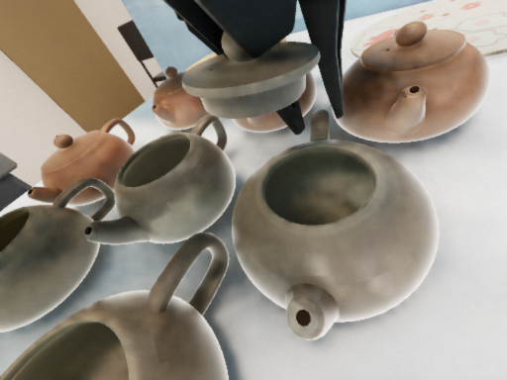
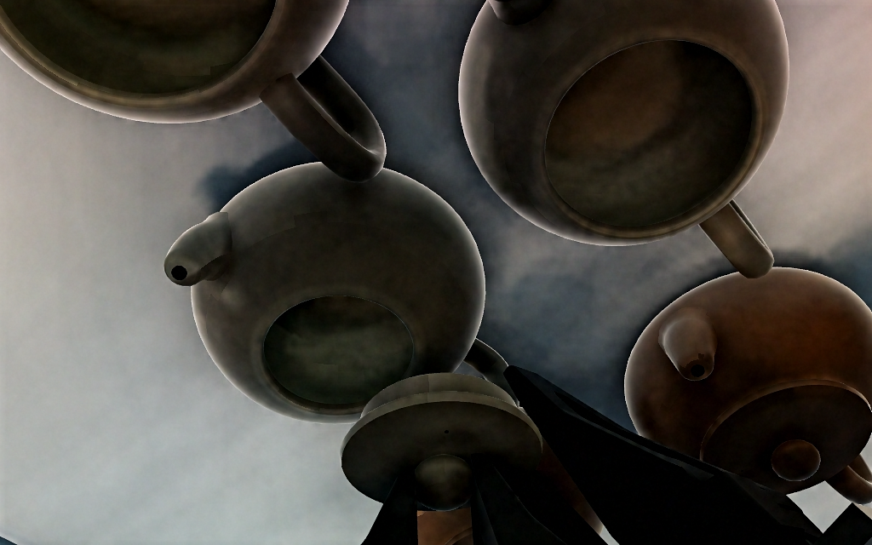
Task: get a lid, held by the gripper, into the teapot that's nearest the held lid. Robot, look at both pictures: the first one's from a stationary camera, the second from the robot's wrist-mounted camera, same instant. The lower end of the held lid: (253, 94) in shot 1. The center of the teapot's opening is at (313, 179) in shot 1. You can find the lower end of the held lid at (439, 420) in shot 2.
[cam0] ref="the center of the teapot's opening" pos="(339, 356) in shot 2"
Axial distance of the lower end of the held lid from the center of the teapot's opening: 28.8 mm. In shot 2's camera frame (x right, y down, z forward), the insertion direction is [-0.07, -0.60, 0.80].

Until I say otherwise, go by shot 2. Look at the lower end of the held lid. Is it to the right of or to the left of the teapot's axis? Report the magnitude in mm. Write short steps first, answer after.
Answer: Leading end at (439, 420), teapot at (339, 356)
Gap along the axis ≈ 28.8 mm
Pushed straight in, it lands at (431, 336)
Its miss has a component of 92.3 px right
Scale that way ≈ 3.88 px/mm
Offset = 92.3 / 3.88 = 23.8 mm
=> Right, 23.8 mm

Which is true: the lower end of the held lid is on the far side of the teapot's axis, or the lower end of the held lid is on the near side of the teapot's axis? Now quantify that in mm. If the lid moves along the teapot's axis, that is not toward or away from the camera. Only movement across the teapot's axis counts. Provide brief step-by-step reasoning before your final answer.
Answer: Shot 2: leading end at (439, 420), teapot at (339, 356)
Shot 1: leading end at (253, 94), teapot at (313, 179)
Let g be the gap along the axis, d the offset away from shot 2's camera, and s the offset to the right in shot 2
s ≈ 23.8 mm
In shot 2 it looks 13.8 mm out along the axis: 0.68 g + 0.73 d - 0.06 s = 13.8
In shot 1 it looks -16.5 mm across the axis (right is positive): 0.88 d - 0.47 s = -16.5
Solving: g = 28.9 mm, d = -6.0 mm
=> Near side, 6.0 mm

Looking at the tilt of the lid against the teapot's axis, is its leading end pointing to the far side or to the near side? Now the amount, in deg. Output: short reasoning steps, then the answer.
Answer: If it were straight, the lid would be seen about 48° from end-on
It's seen about 55° from end-on
Its back end leans 55 - 48 = 7° to the far side, so its leading end points to the near side
=> Near side, 7°
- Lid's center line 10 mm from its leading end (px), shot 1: (248, 63)
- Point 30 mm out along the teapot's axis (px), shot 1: (303, 104)
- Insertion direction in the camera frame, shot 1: [0.30, 0.64, 0.70]
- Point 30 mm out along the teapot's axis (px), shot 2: (335, 446)
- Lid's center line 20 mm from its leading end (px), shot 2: (444, 500)
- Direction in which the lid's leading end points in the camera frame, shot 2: [-0.05, -0.70, 0.71]
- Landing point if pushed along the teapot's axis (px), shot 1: (272, 155)

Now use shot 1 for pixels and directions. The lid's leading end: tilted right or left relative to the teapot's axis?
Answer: Left

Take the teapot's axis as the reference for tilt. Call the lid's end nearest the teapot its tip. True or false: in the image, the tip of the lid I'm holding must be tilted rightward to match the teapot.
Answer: True
